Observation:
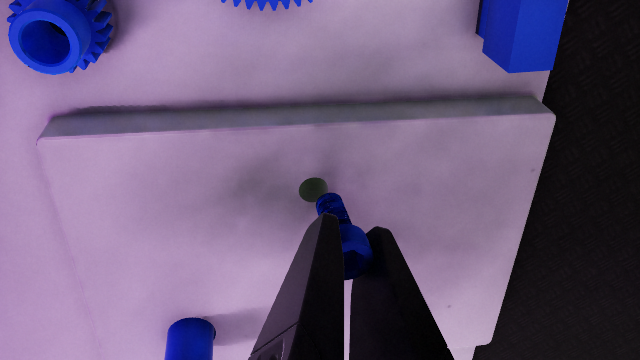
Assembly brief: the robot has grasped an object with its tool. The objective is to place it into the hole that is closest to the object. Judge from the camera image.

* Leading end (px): (328, 203)
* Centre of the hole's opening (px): (313, 190)
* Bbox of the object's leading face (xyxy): [315, 191, 342, 214]
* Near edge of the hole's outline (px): (310, 178)
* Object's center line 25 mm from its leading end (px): (345, 254)
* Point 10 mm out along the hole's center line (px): (318, 209)
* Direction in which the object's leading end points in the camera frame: [-0.16, -0.50, 0.85]
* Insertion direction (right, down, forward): [-0.14, -0.54, 0.83]
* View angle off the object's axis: 35 deg
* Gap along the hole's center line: 5.1 mm
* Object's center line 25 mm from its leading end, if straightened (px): (343, 257)
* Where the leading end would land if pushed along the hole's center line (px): (326, 193)
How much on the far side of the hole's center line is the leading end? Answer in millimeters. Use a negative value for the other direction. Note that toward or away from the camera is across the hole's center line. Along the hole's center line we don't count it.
2.5
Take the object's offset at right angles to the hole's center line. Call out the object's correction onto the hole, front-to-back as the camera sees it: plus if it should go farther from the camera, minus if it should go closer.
-2.5 mm
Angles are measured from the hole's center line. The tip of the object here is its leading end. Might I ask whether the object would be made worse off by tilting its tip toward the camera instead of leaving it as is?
No
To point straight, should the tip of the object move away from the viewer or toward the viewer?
toward
